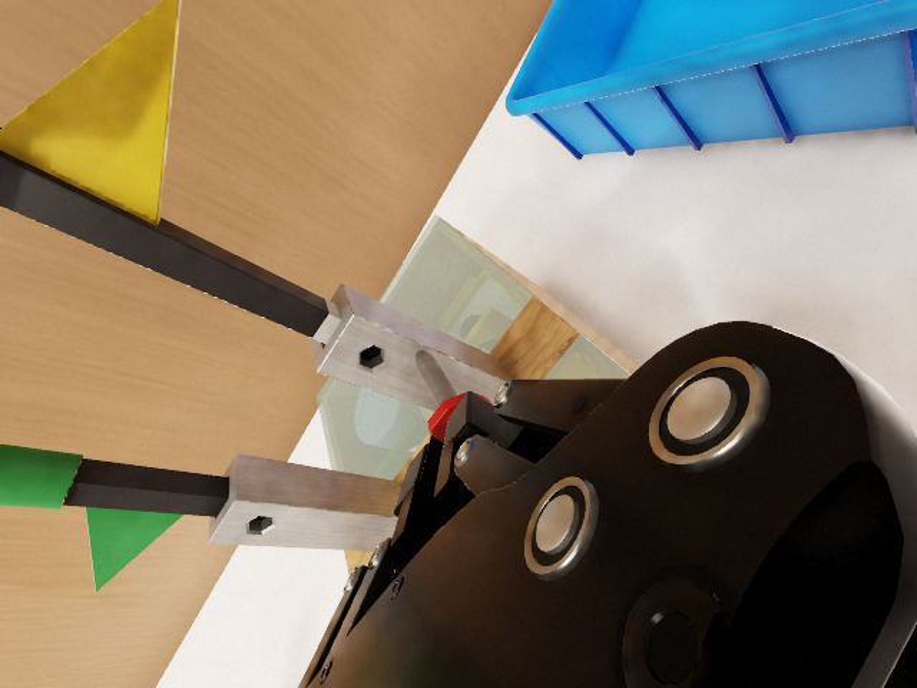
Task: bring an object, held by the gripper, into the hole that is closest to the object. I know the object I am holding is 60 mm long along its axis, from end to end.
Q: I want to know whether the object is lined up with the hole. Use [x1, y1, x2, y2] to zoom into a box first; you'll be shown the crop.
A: [330, 280, 510, 460]
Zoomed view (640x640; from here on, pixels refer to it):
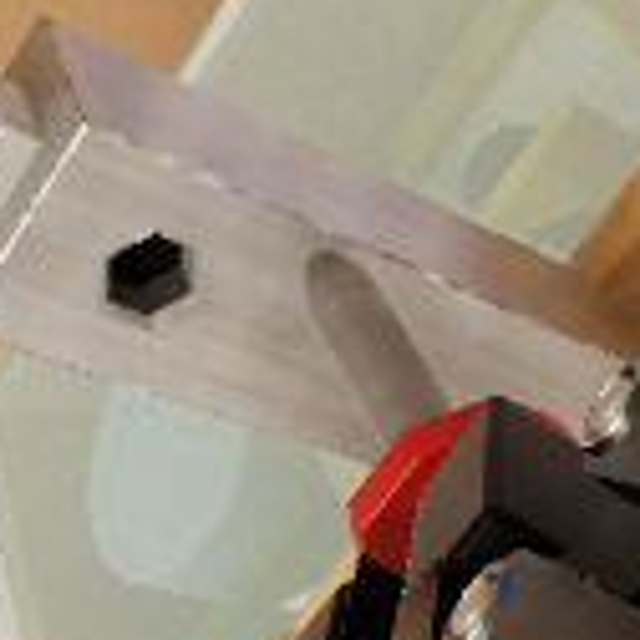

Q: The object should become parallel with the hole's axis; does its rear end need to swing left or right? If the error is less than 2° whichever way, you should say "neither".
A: neither

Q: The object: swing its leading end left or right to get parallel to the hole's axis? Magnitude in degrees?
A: right, 1°

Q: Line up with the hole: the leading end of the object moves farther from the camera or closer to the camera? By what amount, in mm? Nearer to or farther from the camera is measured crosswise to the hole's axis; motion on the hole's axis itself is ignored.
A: closer, 4.8 mm

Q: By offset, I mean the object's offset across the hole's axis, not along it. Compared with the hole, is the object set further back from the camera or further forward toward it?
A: Further back

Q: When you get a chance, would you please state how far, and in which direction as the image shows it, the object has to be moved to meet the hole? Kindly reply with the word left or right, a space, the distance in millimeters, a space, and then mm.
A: left 12.7 mm

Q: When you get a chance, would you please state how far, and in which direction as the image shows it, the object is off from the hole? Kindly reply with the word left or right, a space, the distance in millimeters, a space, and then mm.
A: right 12.7 mm

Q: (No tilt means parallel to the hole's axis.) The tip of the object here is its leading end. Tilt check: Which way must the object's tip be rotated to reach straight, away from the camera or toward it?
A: The tip must be rotated 3° away from the camera.

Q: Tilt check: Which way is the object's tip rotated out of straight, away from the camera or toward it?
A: The tip is rotated 3° toward the camera.
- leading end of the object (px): x=322, y=264
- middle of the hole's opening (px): x=153, y=280
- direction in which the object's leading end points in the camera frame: [-0.41, -0.56, 0.72]
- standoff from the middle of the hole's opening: 1.9 mm
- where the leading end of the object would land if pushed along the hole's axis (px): x=315, y=252
